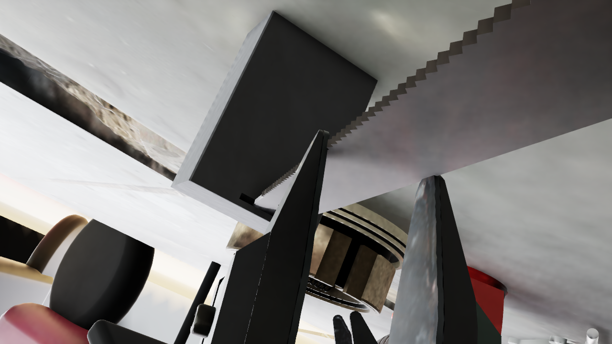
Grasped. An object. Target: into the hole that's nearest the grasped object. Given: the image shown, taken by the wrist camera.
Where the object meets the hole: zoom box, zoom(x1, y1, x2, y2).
zoom(160, 64, 440, 344)
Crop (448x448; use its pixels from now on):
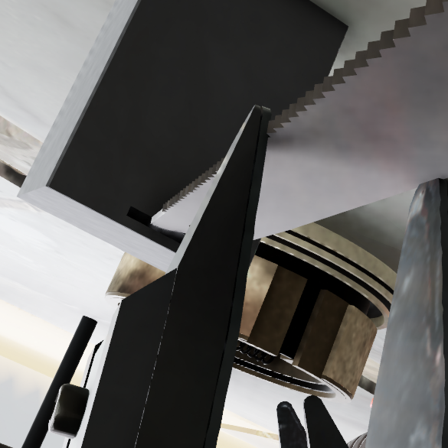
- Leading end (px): [195, 231]
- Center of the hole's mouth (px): [172, 233]
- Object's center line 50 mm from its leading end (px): [243, 207]
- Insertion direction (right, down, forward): [-0.43, 0.10, 0.89]
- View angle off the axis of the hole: 22°
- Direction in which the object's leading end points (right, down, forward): [-0.23, 0.15, 0.96]
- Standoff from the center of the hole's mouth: 4.7 mm
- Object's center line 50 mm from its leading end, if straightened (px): [298, 219]
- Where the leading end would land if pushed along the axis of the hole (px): [187, 232]
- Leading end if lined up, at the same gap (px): [179, 232]
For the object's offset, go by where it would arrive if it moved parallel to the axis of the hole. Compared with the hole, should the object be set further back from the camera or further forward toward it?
Further forward
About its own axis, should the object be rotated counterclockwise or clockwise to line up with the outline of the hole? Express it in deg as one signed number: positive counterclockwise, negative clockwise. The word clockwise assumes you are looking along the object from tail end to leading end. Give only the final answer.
-14
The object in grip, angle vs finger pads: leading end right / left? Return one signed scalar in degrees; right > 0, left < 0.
0
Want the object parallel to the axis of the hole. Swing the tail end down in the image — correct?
Yes
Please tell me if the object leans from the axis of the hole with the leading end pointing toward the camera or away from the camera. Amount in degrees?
Away, 12°
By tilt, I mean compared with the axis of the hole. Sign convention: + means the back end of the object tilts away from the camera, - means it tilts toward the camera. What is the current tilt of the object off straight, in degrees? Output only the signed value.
-12
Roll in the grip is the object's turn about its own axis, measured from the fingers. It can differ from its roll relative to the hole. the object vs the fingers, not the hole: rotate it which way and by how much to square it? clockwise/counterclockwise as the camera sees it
clockwise, 7°
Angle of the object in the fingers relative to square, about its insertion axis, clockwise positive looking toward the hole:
-7°
